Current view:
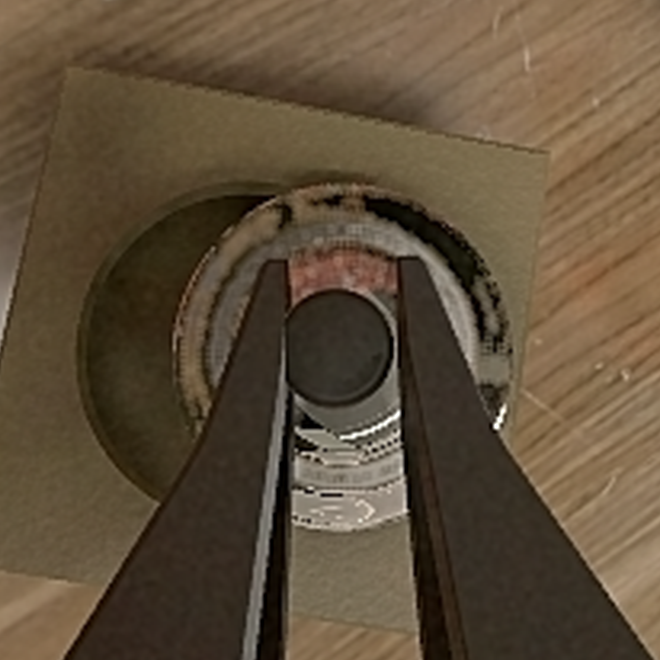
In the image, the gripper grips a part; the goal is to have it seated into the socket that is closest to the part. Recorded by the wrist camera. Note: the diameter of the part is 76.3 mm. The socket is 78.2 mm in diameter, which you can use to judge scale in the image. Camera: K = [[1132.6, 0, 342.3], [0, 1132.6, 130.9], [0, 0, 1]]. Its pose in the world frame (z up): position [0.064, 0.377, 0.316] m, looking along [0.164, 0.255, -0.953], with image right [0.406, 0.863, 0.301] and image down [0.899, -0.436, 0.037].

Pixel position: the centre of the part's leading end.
[342, 352]

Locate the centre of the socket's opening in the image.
[247, 347]

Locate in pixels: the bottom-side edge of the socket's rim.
[244, 525]

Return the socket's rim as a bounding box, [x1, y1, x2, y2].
[75, 181, 414, 524]

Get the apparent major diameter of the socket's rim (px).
346 px

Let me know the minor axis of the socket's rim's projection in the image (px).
337 px

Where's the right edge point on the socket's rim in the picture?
[414, 348]

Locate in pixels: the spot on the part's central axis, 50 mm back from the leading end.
[340, 351]

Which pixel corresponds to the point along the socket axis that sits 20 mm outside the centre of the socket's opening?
[249, 346]

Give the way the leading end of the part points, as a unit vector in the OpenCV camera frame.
[0.01, 0.19, 0.98]

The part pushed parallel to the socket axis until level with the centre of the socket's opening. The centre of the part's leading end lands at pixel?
[339, 352]

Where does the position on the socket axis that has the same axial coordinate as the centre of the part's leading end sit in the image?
[248, 347]

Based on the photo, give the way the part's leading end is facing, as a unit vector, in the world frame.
[0.34, 0.18, -0.92]

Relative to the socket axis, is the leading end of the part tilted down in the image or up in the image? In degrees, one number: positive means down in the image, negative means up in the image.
-1

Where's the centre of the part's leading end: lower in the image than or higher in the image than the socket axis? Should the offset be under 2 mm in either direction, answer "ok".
ok

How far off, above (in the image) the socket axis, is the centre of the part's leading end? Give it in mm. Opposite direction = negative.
-1.1

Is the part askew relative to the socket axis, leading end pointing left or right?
right

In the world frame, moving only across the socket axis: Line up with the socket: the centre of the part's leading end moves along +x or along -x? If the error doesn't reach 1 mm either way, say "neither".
-x

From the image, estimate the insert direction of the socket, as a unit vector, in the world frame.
[0.30, 0.07, -0.95]

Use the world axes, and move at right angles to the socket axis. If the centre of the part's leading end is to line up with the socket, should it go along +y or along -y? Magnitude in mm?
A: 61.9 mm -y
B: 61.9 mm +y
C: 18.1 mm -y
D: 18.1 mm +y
C
